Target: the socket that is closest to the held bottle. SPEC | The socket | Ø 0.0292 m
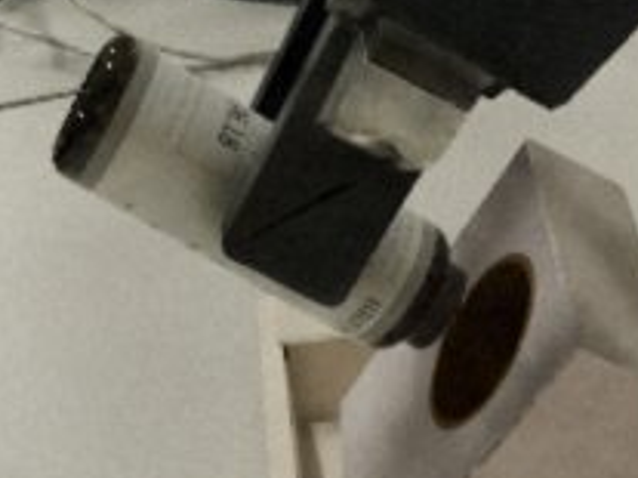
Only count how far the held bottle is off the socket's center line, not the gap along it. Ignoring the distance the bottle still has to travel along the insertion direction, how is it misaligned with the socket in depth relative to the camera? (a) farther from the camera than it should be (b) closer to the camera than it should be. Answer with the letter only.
a
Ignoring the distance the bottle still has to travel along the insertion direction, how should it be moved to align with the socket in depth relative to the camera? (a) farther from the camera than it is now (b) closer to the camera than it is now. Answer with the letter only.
b
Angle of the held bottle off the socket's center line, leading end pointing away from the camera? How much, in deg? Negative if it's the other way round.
2.1
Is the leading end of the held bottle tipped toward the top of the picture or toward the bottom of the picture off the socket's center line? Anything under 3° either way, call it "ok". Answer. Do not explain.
down
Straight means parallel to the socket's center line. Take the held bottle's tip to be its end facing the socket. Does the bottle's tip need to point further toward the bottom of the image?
No
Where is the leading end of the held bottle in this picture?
(437, 308)
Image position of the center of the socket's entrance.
(479, 341)
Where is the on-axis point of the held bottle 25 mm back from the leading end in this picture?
(318, 238)
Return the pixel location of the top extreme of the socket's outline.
(516, 261)
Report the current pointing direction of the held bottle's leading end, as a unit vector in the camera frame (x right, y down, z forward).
[0.84, 0.40, 0.36]
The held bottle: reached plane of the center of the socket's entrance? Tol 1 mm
no
